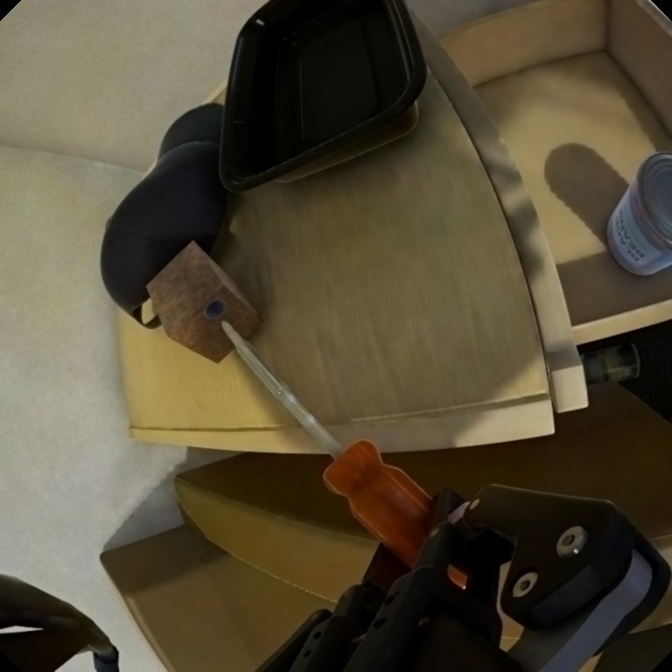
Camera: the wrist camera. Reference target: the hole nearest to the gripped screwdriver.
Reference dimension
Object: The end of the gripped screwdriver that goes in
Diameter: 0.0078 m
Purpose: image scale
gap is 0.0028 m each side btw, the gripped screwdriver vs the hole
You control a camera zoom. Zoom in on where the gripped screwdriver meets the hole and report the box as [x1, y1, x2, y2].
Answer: [170, 290, 270, 390]
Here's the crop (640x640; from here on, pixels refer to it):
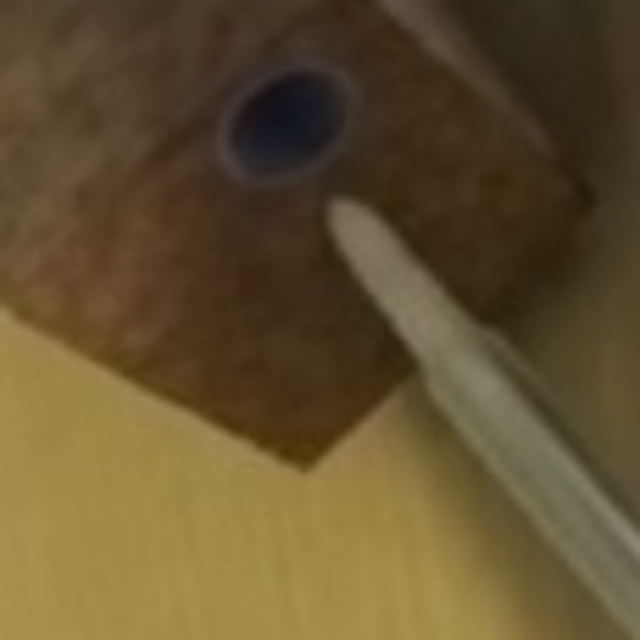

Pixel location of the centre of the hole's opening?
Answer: (289, 125)

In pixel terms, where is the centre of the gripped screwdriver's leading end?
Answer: (334, 204)

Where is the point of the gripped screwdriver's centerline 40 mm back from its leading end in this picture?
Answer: (588, 507)

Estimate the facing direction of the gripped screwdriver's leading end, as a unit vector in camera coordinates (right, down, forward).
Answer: [-0.68, -0.63, 0.37]

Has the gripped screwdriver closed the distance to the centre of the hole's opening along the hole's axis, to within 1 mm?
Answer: no

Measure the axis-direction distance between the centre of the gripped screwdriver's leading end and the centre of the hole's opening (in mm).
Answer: 16 mm

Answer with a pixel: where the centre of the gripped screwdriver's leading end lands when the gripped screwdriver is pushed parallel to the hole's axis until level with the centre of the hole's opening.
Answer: (265, 96)

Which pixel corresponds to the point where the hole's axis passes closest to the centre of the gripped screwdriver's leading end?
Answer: (358, 231)

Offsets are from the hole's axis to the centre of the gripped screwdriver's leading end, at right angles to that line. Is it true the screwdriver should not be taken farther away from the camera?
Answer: No

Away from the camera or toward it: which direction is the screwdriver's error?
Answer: Toward the camera.

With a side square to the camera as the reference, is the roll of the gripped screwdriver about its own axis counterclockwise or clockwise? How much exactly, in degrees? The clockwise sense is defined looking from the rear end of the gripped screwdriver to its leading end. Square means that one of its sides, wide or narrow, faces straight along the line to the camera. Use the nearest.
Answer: clockwise, 4 degrees

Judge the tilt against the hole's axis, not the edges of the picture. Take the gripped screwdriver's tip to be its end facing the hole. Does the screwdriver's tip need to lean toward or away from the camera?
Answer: It needs to lean away from the camera.

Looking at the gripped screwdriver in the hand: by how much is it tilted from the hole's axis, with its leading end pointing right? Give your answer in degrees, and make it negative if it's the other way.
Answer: -5

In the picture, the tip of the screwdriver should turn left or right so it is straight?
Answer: right
